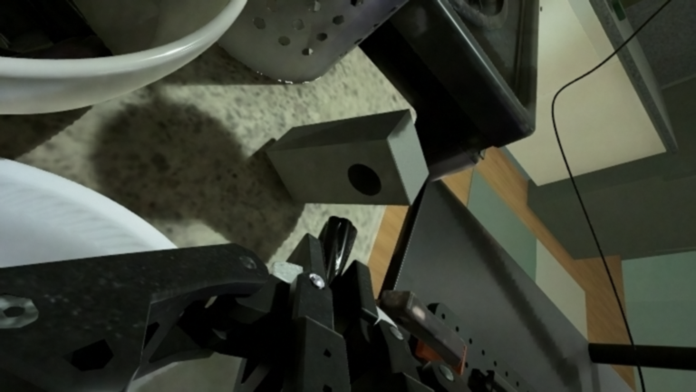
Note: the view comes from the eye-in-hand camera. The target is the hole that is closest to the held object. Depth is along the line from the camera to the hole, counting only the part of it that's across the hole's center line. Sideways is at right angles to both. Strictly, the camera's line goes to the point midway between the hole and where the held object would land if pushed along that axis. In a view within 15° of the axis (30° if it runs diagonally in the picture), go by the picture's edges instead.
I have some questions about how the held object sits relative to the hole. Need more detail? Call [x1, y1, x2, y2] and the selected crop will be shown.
[280, 140, 430, 290]
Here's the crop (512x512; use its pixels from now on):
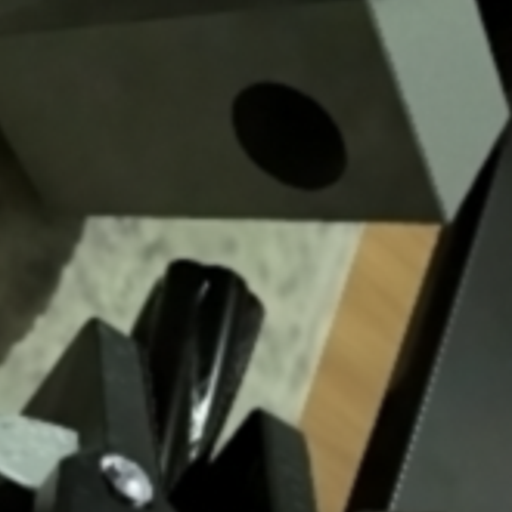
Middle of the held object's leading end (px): (211, 294)
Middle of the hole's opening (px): (288, 137)
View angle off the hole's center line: 47 deg
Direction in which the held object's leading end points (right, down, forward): [0.29, -0.69, 0.67]
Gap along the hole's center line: 21 mm
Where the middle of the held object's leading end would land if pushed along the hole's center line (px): (279, 199)
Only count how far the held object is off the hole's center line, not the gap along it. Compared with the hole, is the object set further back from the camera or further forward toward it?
Further back
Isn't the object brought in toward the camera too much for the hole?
No
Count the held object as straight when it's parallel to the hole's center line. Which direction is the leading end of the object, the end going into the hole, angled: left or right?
left
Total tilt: 11 deg
